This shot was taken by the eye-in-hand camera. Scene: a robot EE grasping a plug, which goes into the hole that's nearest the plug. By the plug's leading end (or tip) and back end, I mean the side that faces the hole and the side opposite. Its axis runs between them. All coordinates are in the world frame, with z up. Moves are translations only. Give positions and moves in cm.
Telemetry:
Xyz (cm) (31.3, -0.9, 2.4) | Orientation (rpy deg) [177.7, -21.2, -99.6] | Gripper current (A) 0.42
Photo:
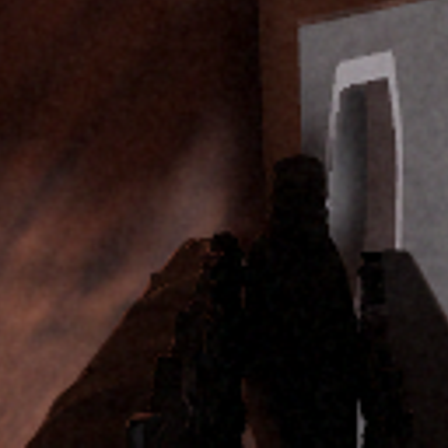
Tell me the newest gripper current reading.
0.42 A
